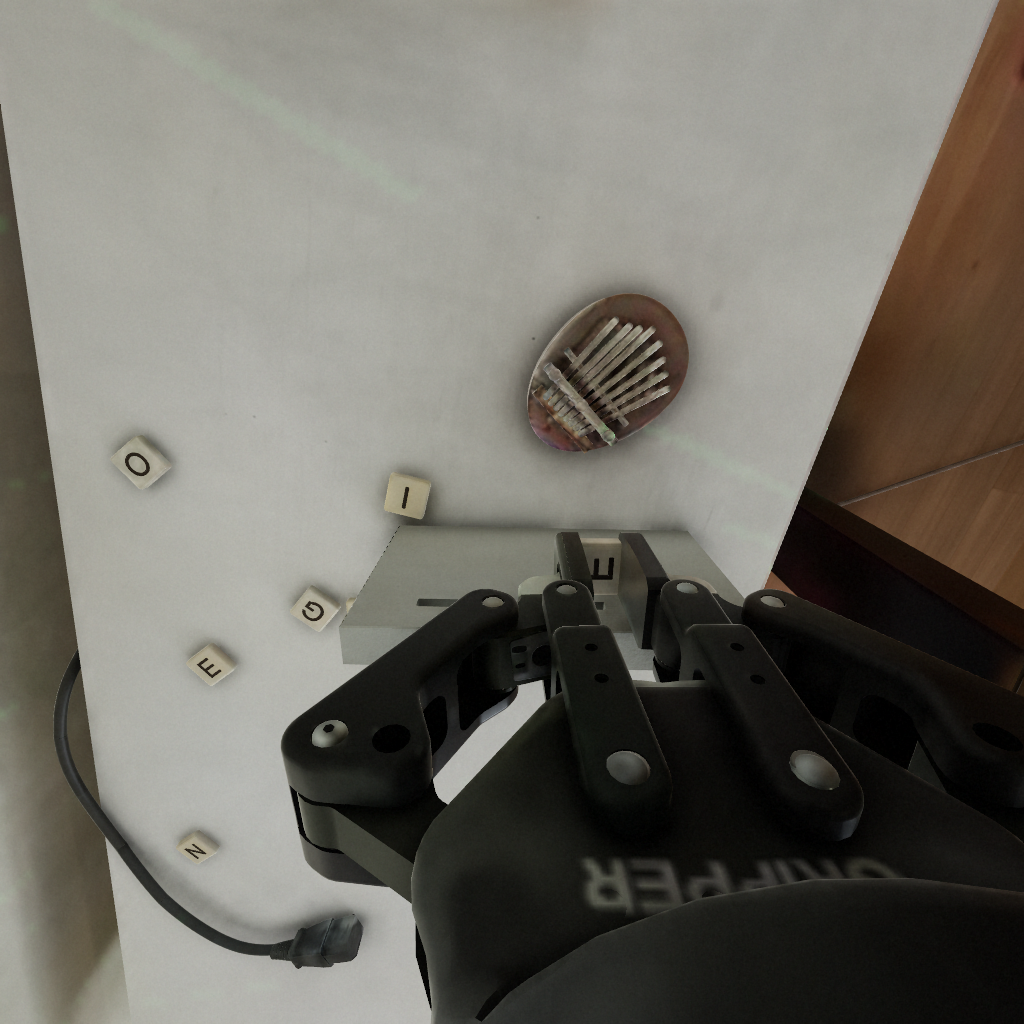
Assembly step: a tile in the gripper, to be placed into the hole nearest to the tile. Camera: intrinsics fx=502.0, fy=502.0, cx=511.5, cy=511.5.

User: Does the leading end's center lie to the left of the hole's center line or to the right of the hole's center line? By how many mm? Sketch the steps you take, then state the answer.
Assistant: Leading end at (593, 592), hole at (577, 605)
Gap along the axis ≈ 8.0 mm
Pushed straight in, it lands at (592, 612)
Its miss has a component of 15.3 px to the right
Scale that way ≈ 2.87 px/mm
Offset = 15.3 / 2.87 = 5.3 mm
=> 5.3 mm right
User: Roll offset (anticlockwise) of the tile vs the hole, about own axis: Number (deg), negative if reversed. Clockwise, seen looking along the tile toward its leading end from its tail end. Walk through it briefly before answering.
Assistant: Across its leading end, its midline runs from (565, 592) to (621, 592)
Matched to the hole, that would run from (565, 592) to (621, 592)
So it's rolled about 0°
=> 0
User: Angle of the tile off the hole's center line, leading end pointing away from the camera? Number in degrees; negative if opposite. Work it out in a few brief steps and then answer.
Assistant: Leading end at (593, 592)
10 mm back along its center line: (595, 566)
If it were straight, that would be at (595, 566)
The difference has a component of 0.2 px further from the camera
At about 1.29 px/mm, that's 0.2 / 1.29 = 0.2 mm
Its tail end leans asin(0.2 / 10) = 1° that way, so its leading end points nearer to the camera
=> -1
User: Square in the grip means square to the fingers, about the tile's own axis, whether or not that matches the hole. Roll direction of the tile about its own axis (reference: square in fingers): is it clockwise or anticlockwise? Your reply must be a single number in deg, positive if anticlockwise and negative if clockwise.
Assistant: -1
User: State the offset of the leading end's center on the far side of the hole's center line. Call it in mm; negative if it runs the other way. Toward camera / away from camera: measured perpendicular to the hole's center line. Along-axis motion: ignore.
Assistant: -3.9
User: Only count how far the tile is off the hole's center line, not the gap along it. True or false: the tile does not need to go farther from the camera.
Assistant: False
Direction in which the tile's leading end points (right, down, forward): [0.00, 0.95, 0.33]
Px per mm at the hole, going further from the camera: 1.4
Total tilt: 1 degree
